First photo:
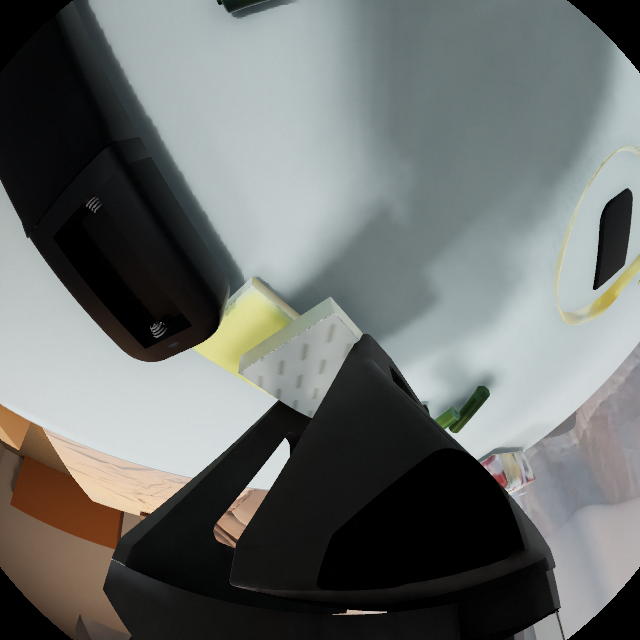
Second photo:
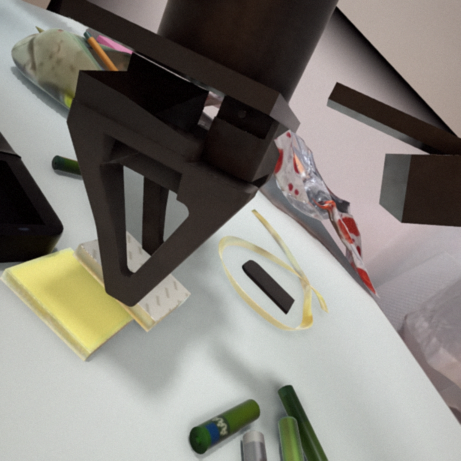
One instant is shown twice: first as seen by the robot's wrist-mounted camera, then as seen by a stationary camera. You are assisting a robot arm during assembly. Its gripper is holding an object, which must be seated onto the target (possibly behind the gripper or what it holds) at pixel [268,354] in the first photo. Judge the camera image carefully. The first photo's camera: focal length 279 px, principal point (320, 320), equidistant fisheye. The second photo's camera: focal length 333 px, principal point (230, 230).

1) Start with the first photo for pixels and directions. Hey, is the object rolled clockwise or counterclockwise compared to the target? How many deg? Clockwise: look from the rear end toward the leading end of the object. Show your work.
Across its leading end, its midline runs from (289, 390) to (372, 344)
Matched to the target, that would run from (291, 391) to (370, 342)
So it's rolled about 4° clockwise
Answer: 4 deg clockwise

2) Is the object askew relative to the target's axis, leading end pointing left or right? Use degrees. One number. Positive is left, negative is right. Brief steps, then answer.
Leading end at (328, 369)
10 mm back along its center line: (332, 392)
If it were straight, that would be at (332, 392)
The difference has a component of 0.6 px left
At about 3.05 px/mm, that's 0.6 / 3.05 = 0.2 mm
Its rear end leans asin(0.2 / 10) = 1° that way, so its leading end points right
Answer: -1

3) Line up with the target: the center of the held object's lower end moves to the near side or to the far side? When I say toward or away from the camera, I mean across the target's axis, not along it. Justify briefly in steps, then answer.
The first photo: leading end at (328, 369), target at (268, 354)
The second photo: leading end at (132, 281), target at (79, 293)
Let g be the gap along the axis, d the offset away from the first photo's camera, and s the offset to the right in the first photo
s ≈ 21.5 mm
In the first photo it looks 4.8 mm out along the axis: 0.71 g + 0.69 d - 0.1 s = 4.8
In the second photo it looks 17.4 mm out along the axis: 0.75 g - 0.56 d + 0.34 s = 17.4
Solving: g = 11.9 mm, d = -2.1 mm
Answer: far side
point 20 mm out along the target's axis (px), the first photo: (267, 397)
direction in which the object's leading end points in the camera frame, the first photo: [-0.10, -0.62, 0.77]
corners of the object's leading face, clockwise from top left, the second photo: (71, 255), (120, 240), (183, 302), (146, 332)
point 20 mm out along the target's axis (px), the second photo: (100, 263)
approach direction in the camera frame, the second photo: [-0.62, 0.72, 0.31]
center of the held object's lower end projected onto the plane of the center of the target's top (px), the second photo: (119, 296)
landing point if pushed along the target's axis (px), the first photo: (323, 346)

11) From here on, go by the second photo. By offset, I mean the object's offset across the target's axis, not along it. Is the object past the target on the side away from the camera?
Yes

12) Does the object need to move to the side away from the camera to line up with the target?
No
